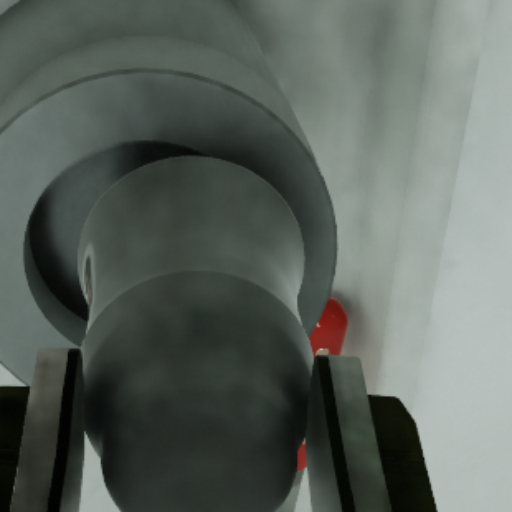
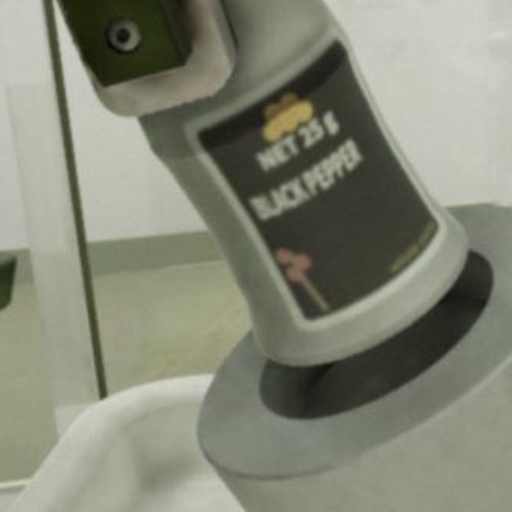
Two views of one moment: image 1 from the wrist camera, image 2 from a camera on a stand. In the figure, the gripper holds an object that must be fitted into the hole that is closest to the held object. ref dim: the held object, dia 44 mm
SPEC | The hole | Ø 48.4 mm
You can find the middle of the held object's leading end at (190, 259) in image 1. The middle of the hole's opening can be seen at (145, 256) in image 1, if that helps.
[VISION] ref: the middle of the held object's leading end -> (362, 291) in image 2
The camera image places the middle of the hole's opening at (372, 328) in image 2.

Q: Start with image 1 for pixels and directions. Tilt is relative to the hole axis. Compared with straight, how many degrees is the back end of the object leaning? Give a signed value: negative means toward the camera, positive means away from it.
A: +2°

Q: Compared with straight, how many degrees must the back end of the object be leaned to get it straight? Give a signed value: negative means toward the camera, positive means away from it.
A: -2°

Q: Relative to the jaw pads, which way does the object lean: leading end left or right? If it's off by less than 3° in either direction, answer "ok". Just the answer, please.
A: ok

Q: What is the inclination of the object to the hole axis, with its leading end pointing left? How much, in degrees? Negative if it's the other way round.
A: -1

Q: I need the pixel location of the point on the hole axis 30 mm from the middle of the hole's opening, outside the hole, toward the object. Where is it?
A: (147, 325)

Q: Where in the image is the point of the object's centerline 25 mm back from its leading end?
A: (193, 321)

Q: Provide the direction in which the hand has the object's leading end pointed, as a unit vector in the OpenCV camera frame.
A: [-0.01, -0.39, 0.92]

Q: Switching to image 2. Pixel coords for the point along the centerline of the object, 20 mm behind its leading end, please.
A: (313, 204)

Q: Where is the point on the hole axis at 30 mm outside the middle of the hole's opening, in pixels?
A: (289, 195)

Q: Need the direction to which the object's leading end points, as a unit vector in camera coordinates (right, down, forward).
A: [0.46, 0.76, 0.46]

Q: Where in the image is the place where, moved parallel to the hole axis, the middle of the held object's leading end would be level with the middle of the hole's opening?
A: (371, 306)

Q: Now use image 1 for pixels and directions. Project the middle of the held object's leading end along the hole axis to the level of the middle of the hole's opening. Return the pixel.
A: (190, 251)
